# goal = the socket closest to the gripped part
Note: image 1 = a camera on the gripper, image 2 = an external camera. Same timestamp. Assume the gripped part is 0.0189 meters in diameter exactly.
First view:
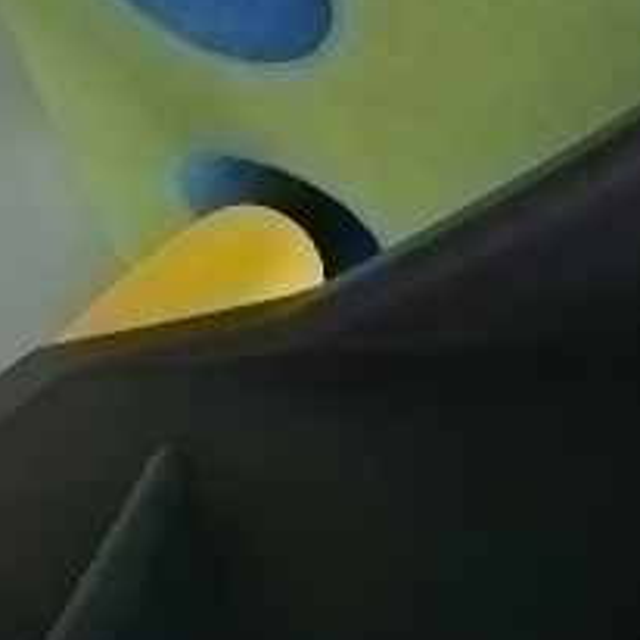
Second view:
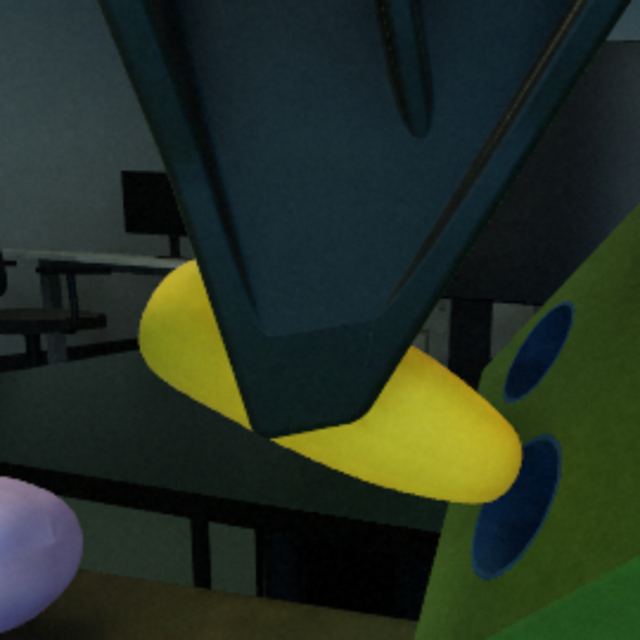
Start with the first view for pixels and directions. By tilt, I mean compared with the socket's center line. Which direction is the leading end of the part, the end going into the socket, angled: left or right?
right
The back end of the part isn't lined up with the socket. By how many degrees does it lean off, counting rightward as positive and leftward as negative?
-7°
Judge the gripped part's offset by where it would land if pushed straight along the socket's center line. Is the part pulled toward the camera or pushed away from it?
pulled
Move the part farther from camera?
Yes
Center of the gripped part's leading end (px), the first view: [286, 227]
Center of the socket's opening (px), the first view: [282, 228]
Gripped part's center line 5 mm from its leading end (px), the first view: [254, 270]
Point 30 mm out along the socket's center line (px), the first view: [120, 519]
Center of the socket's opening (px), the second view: [513, 503]
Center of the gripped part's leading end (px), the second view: [514, 475]
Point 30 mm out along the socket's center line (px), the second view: [314, 397]
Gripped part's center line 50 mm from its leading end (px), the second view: [159, 301]
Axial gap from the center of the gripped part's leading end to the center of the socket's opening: 1.5 mm
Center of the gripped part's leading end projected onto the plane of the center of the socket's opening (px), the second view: [523, 479]
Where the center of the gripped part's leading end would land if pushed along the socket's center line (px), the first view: [293, 213]
